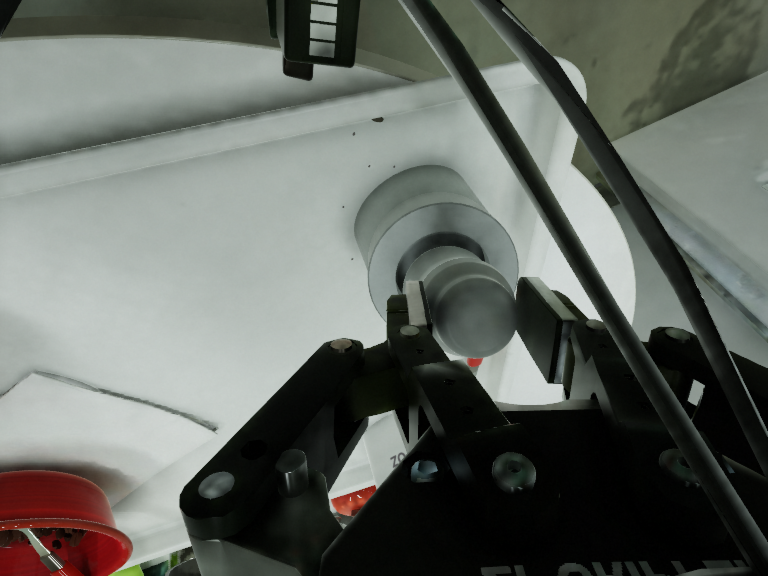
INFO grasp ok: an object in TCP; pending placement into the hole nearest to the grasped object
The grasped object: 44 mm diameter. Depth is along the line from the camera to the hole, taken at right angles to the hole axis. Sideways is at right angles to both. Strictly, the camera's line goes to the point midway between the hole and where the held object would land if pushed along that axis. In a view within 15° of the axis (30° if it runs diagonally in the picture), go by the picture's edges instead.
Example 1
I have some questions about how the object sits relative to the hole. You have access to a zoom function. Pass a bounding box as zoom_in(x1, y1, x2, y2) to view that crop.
zoom_in(310, 200, 570, 460)
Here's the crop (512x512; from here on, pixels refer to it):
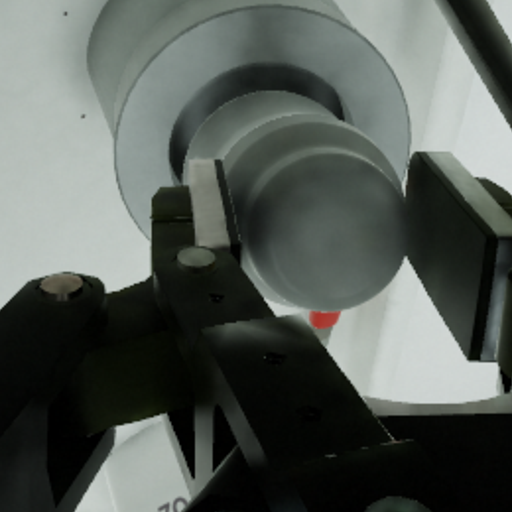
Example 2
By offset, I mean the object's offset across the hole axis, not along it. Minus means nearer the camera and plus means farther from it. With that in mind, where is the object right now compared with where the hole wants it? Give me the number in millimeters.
+3.9 mm
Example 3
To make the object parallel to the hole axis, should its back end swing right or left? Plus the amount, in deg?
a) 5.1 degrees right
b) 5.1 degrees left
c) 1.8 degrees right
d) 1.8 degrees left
b
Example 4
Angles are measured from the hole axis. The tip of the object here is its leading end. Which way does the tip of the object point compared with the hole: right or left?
Left
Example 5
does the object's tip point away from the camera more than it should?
yes
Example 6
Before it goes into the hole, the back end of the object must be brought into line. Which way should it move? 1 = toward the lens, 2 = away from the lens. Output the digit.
2
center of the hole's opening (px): (262, 153)
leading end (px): (270, 178)
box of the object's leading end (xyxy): [182, 90, 357, 263]
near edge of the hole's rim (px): (228, 70)
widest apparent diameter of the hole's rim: 190 px
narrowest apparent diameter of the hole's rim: 173 px
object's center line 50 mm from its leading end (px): (309, 215)
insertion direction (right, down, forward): [-0.03, -0.38, 0.92]
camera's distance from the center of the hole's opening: 22.9 cm
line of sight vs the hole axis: 23.0 degrees
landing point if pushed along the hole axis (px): (265, 167)
